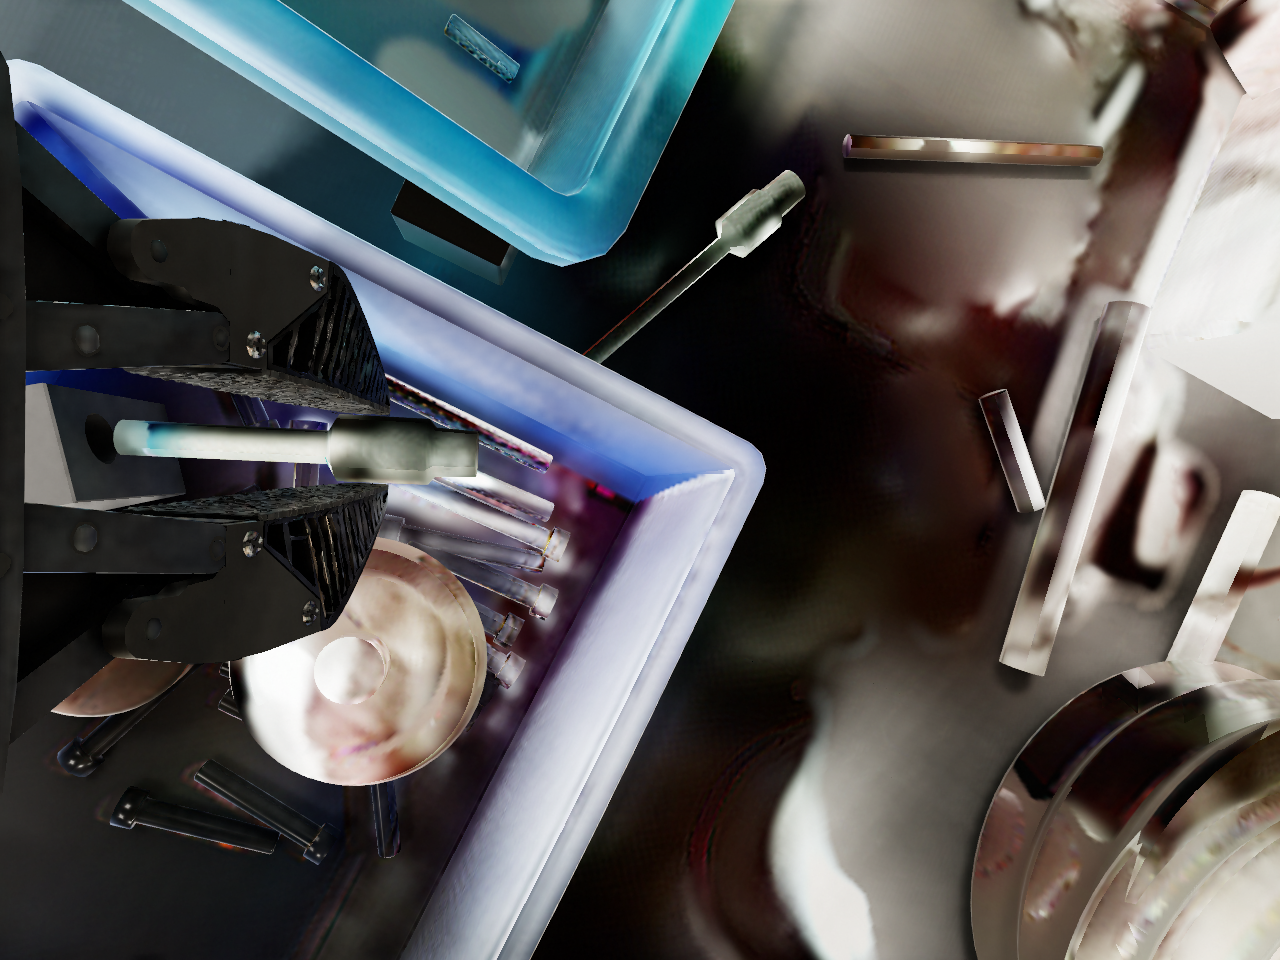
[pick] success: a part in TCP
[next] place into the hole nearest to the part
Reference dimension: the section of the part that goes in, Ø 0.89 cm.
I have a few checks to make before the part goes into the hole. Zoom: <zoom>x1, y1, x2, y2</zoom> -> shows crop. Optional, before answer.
<zoom>60, 320, 280, 540</zoom>
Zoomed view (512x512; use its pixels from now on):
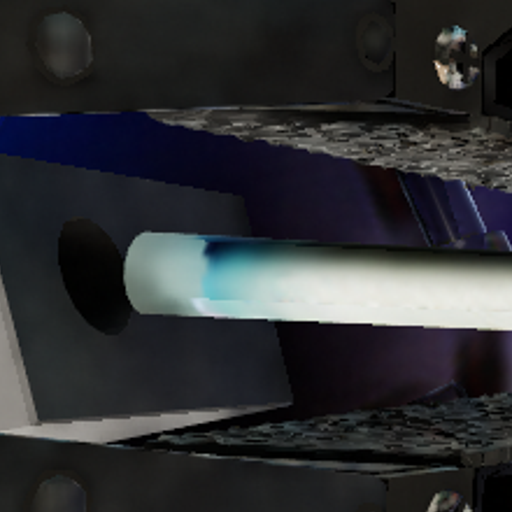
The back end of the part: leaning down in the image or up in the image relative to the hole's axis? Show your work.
Leading end at (146, 273)
30 mm back along its center line: (441, 287)
If it were straight, that would be at (435, 217)
The difference has a component of 69.4 px down in the image
At about 9.11 px/mm, that's 69.4 / 9.11 = 7.6 mm
Its back end leans asin(7.6 / 30) = 15° that way, so its leading end points up in the image
Answer: Down
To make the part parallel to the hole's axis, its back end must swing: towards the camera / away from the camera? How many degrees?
2° away
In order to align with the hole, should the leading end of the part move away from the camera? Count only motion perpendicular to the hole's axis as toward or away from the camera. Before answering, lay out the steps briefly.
Leading end at (146, 273), hole at (96, 275)
Gap along the axis ≈ 6.0 mm
Pushed straight in, it lands at (87, 284)
Its miss has a component of 11.4 px towards the camera
Scale that way ≈ 4.98 px/mm
Offset = 11.4 / 4.98 = 2.3 mm
Answer: Yes
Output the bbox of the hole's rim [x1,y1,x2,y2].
[58, 216, 131, 334]
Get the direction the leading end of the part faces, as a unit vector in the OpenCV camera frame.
[-0.99, -0.04, -0.16]
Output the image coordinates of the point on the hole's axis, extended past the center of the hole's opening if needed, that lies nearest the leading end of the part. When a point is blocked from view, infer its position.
(155, 264)
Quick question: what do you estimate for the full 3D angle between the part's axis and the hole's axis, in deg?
15
